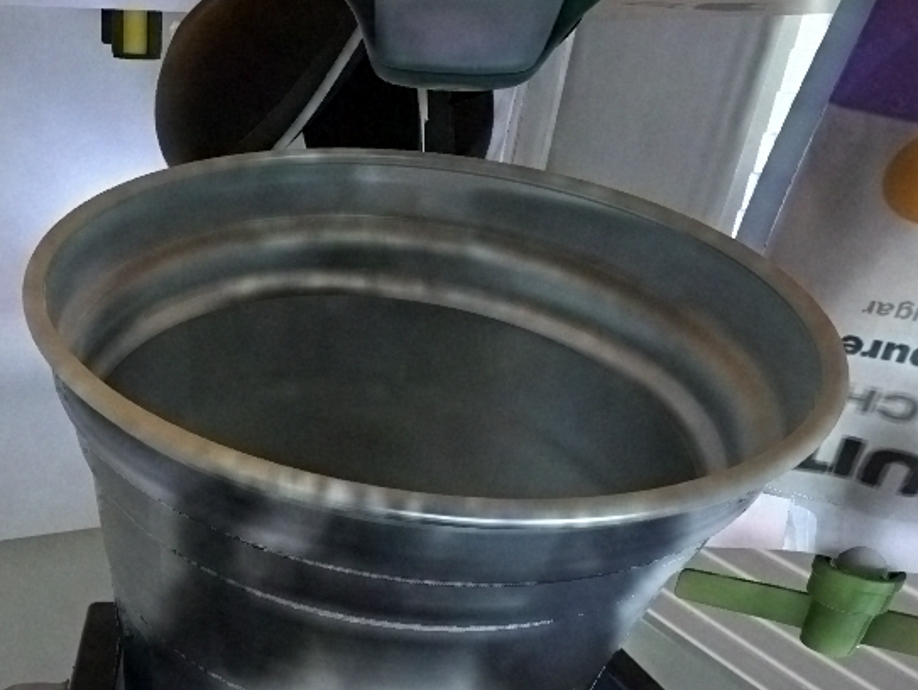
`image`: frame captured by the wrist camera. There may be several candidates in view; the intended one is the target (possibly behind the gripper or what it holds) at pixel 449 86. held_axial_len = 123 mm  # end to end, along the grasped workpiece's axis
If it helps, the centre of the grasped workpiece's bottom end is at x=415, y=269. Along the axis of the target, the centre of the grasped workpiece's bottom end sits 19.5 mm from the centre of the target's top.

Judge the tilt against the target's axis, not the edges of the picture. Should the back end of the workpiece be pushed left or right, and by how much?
Right, 3°

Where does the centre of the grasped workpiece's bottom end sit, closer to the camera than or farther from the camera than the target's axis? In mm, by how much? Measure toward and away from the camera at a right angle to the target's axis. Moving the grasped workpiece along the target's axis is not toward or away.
Unclear from this view: probably between 10.0 mm closer and 20.0 mm farther. I'd look again from closer, or from another side.

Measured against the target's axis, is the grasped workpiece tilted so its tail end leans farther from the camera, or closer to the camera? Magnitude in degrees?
12° farther

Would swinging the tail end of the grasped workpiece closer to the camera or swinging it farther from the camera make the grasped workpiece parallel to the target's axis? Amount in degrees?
12° closer
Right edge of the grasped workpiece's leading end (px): x=839, y=323
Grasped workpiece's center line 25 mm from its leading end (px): x=380, y=441
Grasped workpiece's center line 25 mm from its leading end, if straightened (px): x=386, y=459
